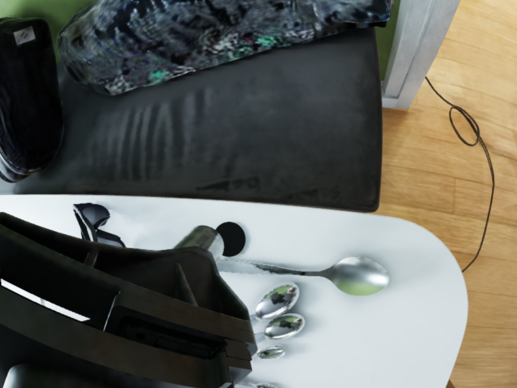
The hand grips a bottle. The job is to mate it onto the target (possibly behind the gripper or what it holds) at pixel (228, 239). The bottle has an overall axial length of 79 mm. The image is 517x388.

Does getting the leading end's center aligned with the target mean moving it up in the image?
Yes

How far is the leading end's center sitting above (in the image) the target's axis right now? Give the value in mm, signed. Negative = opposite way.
-3.7

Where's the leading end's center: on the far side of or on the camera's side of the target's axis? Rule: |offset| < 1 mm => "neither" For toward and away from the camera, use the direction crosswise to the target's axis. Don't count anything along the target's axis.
Far side

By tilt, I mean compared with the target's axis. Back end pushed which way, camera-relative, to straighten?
Away from the camera.

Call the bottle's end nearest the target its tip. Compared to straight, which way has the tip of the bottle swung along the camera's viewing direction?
Away from the camera

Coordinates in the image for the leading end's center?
(204, 244)

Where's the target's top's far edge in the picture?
(212, 240)

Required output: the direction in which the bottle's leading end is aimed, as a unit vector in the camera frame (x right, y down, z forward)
[0.18, -0.34, 0.92]

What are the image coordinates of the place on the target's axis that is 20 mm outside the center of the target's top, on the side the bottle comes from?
(219, 239)

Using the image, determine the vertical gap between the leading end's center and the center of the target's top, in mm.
43.7 mm

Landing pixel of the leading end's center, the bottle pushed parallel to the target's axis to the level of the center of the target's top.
(225, 243)
